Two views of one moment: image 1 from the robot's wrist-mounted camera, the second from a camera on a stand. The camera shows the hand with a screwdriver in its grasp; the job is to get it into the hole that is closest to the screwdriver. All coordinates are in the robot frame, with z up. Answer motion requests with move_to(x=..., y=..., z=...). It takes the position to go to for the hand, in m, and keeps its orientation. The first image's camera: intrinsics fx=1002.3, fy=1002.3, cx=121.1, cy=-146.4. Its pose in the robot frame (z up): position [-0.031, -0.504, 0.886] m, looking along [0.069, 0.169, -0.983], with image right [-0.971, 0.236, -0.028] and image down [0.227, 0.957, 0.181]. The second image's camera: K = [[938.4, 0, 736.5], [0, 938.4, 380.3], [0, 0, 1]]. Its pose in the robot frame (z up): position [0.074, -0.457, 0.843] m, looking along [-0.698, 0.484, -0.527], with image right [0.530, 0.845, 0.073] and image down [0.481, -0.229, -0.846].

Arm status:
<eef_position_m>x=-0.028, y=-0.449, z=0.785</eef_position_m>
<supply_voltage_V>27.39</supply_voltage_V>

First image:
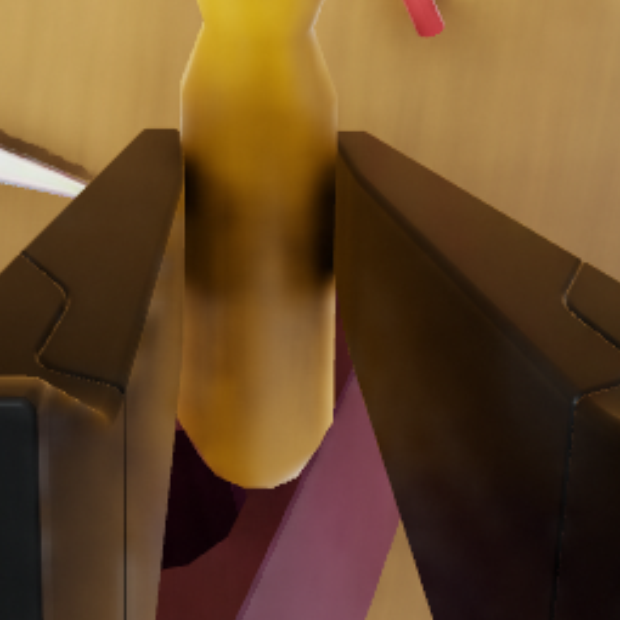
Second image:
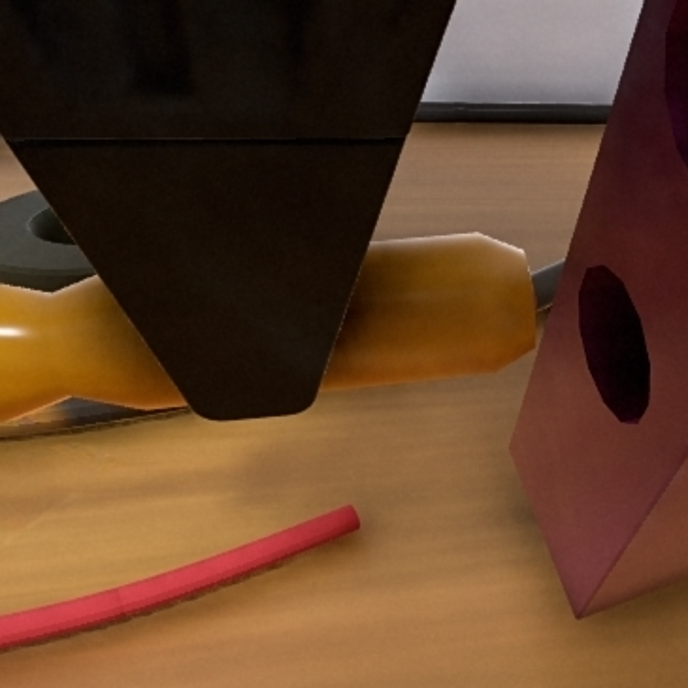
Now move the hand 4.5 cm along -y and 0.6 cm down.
move_to(x=-0.028, y=-0.494, z=0.779)
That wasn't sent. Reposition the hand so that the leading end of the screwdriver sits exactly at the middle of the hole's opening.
move_to(x=-0.017, y=-0.444, z=0.783)
